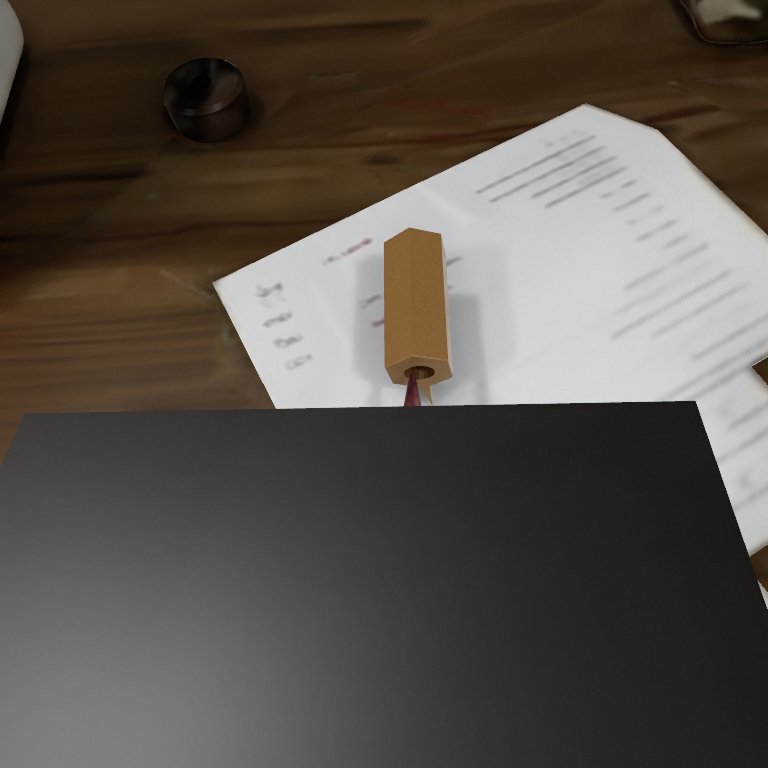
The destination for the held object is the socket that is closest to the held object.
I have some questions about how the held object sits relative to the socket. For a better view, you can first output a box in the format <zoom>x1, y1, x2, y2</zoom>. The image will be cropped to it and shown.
<zoom>350, 330, 450, 430</zoom>
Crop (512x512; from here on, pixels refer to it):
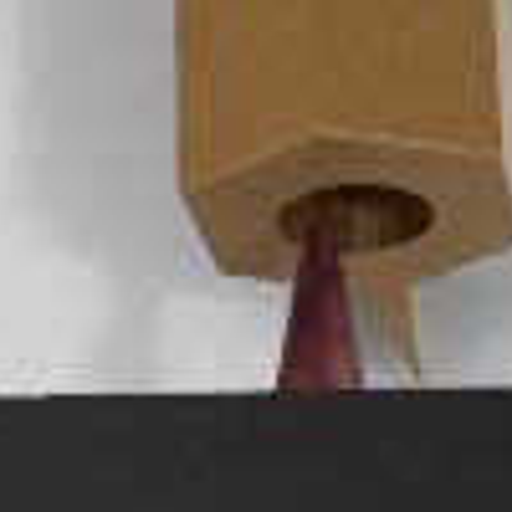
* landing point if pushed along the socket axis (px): (318, 190)

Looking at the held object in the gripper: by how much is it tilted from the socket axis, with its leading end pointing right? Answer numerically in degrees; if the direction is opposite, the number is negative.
1
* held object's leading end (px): (318, 224)
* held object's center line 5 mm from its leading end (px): (319, 291)
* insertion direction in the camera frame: [0.00, -0.90, 0.44]
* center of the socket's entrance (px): (355, 219)
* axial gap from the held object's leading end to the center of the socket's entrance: 2.5 mm

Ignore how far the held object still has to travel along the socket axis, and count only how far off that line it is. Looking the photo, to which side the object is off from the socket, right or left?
Left

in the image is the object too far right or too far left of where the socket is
too far left

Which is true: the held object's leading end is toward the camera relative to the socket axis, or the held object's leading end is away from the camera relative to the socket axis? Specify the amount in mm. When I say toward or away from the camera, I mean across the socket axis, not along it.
toward, 4.4 mm

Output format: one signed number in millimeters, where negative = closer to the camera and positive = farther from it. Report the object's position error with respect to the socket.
-4.4
